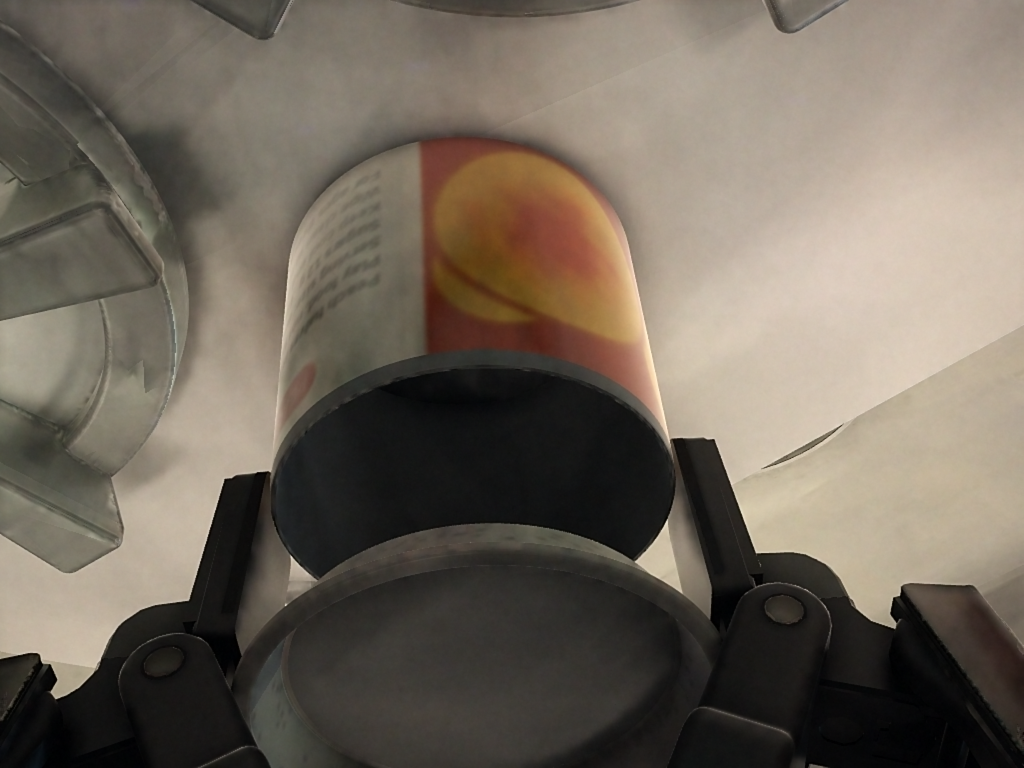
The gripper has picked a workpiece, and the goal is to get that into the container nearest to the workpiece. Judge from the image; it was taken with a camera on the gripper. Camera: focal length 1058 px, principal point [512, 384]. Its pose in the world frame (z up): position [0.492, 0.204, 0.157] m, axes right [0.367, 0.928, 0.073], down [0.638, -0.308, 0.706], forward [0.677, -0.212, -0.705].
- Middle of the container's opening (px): [475, 509]
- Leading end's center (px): [483, 665]
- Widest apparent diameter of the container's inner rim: 394 px
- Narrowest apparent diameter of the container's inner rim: 247 px
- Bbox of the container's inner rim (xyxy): [277, 368, 669, 617]
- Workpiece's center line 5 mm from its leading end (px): [484, 696]
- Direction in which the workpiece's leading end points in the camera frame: [-0.05, -0.62, 0.78]
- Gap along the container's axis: 26.3 mm
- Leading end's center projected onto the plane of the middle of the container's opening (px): [474, 514]
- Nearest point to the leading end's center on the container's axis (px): [484, 660]

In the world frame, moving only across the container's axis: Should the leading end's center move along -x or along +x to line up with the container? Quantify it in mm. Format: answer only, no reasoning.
1.0 mm -x

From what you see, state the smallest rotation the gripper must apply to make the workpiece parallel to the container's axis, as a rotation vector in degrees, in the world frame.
[2, 7, 0]

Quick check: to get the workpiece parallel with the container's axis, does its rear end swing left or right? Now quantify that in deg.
0.9° right

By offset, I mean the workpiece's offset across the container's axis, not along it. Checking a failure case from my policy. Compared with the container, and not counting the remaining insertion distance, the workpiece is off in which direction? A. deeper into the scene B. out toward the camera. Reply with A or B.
A

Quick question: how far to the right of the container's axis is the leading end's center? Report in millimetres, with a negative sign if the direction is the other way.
-0.3

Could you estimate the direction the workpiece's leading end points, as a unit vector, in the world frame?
[0.12, -0.03, -0.99]

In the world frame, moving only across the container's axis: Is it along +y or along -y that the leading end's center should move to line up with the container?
+y

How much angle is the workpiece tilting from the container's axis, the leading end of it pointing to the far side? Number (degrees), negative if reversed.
6.8

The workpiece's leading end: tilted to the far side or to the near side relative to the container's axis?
Far side
